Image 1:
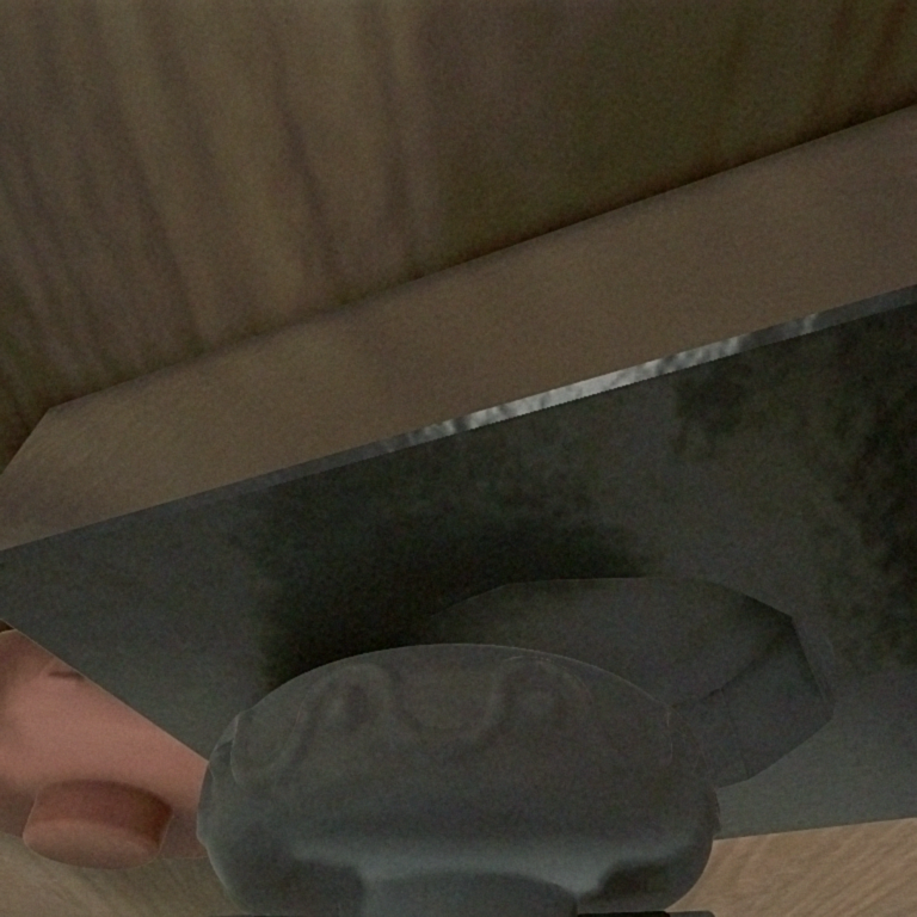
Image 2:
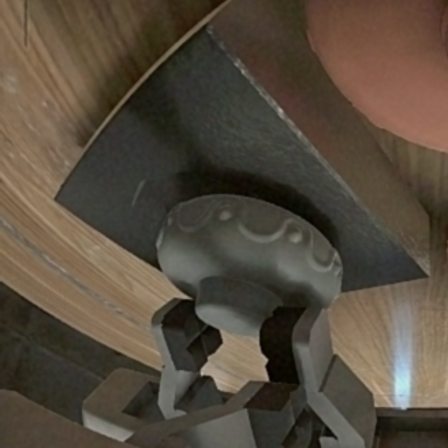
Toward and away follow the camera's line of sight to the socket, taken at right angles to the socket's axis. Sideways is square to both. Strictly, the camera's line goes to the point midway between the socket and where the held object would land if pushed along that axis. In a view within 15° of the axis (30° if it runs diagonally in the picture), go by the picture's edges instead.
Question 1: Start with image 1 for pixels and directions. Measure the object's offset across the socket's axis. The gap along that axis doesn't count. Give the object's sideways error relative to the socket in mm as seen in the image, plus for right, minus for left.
-16.9 mm
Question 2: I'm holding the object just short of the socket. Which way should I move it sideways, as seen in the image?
Right.
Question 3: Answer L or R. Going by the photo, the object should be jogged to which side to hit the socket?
R
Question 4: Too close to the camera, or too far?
Too close.
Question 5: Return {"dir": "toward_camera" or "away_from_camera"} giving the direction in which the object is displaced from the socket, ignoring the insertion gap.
{"dir": "toward_camera"}
